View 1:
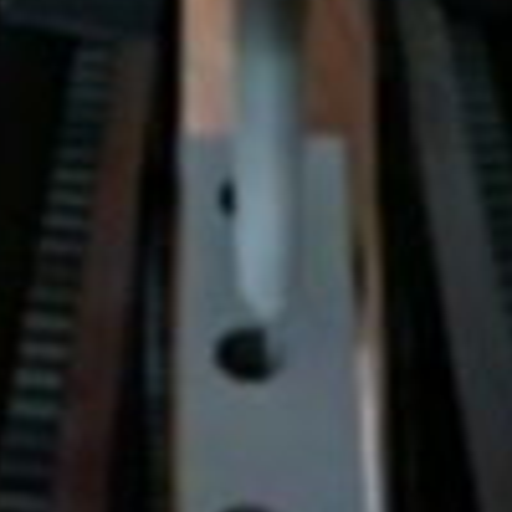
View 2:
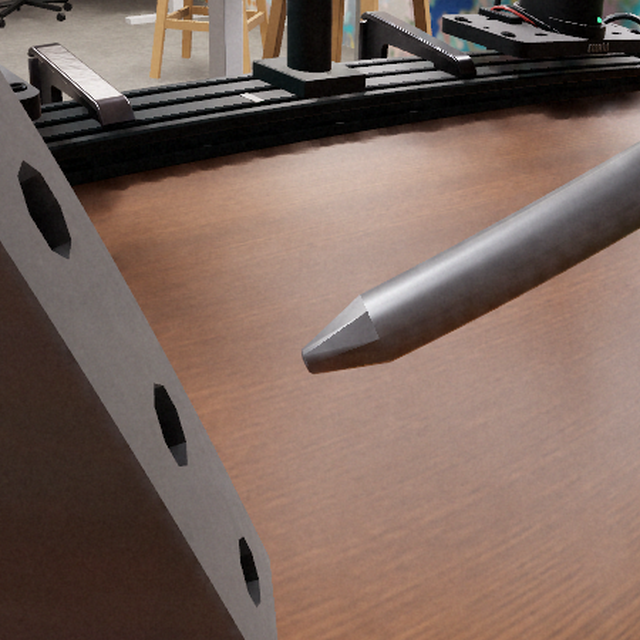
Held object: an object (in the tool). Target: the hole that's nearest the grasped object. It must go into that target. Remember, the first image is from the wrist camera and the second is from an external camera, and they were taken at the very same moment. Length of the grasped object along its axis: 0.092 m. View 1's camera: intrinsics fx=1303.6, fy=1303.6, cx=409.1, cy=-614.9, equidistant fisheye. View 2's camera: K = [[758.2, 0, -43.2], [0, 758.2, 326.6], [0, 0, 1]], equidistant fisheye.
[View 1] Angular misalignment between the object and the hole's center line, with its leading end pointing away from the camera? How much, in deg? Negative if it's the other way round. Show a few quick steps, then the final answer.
Leading end at (270, 310)
50 mm back along its center line: (270, 44)
If it were straight, that would be at (270, 5)
The difference has a component of 37.8 px toward the camera
At about 7.29 px/mm, that's 37.8 / 7.29 = 5.2 mm
Its back end leans asin(5.2 / 50) = 6° that way, so its leading end points away from the camera
Answer: 6
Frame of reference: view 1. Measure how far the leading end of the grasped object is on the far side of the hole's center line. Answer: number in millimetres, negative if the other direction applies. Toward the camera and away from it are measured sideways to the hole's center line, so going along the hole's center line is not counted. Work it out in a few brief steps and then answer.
View 1: leading end at (270, 310), hole at (251, 354)
View 2: leading end at (305, 363), hole at (171, 424)
Let g be the gap along the axis, d the offset away from view 1's camera, and s the offset to the right in view 1
s ≈ 2.3 mm
In view 1 it looks 5.4 mm out along the axis: 0.54 g + 0.84 d - 0.01 s = 5.4
In view 2 it looks 14.1 mm out along the axis: 0.97 g + 0.15 d - 0.18 s = 14.1
Solving: g = 15.5 mm, d = -3.5 mm
Answer: -3.5
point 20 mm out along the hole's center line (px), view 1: (248, 265)
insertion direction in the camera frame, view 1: [-0.06, 0.97, 0.25]
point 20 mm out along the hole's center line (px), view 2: (352, 358)
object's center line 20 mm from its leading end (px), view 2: (491, 269)
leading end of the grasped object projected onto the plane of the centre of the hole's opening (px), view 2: (158, 416)
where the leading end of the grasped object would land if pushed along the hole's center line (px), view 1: (270, 376)
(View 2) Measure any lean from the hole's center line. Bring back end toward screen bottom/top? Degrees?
Toward screen bottom, 5°
